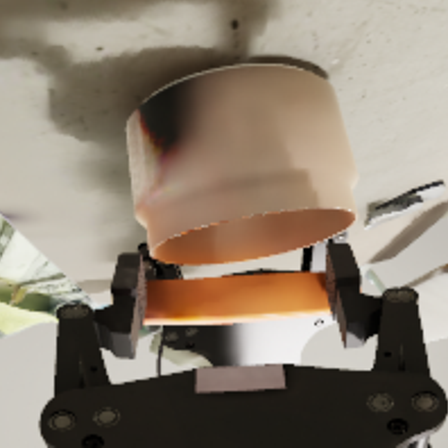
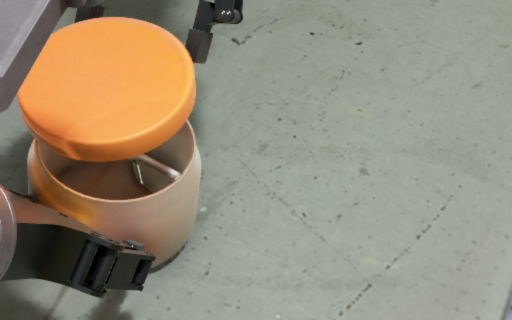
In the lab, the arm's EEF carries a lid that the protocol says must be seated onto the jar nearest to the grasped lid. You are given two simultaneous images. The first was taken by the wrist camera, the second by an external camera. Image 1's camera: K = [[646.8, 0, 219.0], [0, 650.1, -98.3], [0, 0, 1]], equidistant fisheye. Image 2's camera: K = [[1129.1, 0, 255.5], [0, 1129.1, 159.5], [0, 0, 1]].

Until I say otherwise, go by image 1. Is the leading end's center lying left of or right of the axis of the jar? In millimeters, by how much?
Left, 10.3 mm
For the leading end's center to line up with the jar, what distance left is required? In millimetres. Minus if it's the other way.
-10.3
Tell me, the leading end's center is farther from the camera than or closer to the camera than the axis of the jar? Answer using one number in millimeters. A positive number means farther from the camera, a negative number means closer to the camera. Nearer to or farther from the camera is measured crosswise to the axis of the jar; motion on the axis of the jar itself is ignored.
-12.4
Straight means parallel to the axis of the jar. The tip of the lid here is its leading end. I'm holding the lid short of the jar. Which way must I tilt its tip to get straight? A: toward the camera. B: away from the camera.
B
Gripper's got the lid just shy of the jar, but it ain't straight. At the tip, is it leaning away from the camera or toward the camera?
Toward
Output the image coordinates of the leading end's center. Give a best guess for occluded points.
x=235, y=285
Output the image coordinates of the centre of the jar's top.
x=255, y=240
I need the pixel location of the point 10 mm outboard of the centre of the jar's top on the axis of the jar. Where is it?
x=259, y=264
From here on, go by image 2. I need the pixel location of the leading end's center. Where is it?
x=108, y=94
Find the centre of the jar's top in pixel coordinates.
x=116, y=141
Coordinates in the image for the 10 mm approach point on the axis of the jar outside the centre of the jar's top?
x=116, y=128
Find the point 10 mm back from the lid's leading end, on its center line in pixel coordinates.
x=105, y=80
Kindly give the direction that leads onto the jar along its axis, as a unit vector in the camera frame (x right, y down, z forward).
[-0.12, 0.67, 0.73]
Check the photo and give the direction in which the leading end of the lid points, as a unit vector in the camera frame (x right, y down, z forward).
[0.01, 0.64, 0.77]
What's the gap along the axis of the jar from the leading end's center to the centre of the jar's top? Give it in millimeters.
18.8 mm
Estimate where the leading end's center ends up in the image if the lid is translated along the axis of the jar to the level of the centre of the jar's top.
x=107, y=119
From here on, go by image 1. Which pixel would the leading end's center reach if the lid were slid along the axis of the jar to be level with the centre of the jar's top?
x=227, y=238
